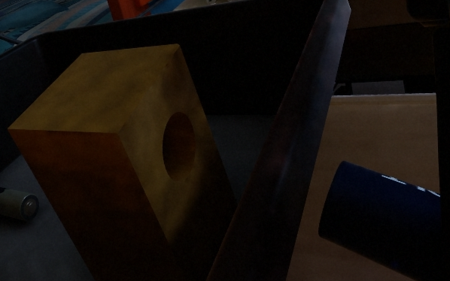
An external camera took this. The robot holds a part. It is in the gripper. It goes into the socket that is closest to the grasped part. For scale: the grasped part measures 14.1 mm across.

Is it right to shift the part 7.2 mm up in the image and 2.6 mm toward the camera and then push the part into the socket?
Not yet. Tilt the part's back end 18° up in the image and 5° toward the camera, pivoting on its leading end. Then make that move, and slide it straight in.
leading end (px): (330,197)
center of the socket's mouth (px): (179,146)
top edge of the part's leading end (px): (342,159)
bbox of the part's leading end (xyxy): [317, 159, 342, 236]
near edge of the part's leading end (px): (325,199)
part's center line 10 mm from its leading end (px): (395,223)
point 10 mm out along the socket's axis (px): (224,149)
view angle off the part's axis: 85°
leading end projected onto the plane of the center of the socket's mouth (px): (184,181)
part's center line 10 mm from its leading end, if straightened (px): (397,204)
